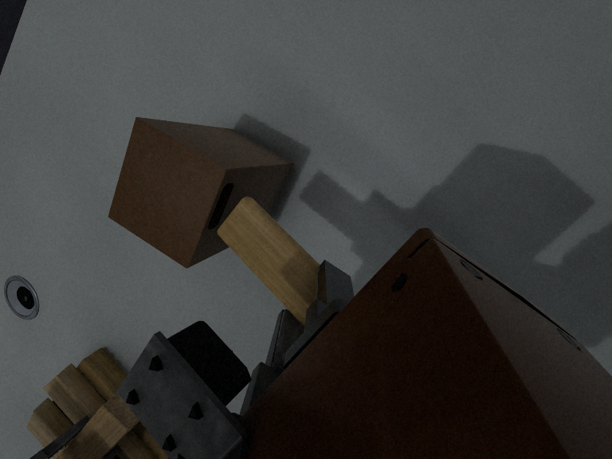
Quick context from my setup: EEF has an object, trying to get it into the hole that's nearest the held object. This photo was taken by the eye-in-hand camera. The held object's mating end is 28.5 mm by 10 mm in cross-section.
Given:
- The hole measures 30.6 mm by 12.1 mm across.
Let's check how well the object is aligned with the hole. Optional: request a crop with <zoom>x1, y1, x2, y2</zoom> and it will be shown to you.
<zoom>150, 160, 380, 390</zoom>
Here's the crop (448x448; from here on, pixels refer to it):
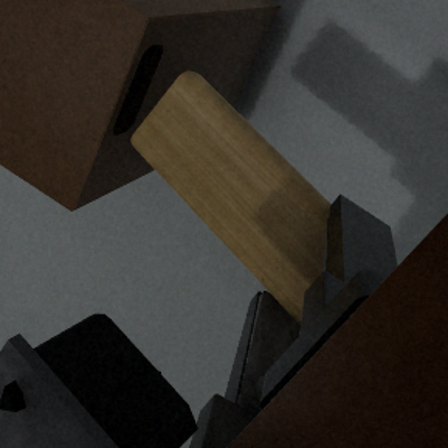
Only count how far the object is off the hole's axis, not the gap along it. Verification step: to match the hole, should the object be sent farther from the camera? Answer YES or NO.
YES
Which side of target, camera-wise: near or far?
Near.
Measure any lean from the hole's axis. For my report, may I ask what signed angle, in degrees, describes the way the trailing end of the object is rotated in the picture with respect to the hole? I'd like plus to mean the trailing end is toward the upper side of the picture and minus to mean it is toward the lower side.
-13.2°
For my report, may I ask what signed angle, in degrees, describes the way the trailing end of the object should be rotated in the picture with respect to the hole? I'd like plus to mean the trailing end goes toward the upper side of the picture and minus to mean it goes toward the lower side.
+13.2°
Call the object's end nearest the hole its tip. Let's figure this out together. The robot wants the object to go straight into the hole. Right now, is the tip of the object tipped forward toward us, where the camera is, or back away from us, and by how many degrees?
Back away from us, 4.8 degrees.
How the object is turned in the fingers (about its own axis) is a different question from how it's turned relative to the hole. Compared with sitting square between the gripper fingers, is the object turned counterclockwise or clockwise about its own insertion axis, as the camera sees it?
Clockwise
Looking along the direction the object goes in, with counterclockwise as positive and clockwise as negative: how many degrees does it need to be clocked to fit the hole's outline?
10.2°
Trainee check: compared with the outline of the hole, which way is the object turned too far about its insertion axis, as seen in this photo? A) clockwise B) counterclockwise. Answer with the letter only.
A
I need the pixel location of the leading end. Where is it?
(162, 106)
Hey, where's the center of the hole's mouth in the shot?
(138, 90)
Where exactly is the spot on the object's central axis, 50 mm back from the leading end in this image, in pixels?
(280, 227)
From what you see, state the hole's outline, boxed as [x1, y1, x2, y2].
[113, 44, 163, 134]
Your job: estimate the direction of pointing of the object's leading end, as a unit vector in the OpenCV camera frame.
[-0.70, -0.67, 0.26]
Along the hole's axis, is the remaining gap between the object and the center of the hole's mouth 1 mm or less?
No
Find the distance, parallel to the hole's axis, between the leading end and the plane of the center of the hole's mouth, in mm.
10 mm
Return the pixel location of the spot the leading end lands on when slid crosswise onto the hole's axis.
(165, 107)
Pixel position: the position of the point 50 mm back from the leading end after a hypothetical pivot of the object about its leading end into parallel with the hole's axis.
(308, 194)
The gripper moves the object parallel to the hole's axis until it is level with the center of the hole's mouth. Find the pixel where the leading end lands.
(134, 89)
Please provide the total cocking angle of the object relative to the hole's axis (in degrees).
14.1°
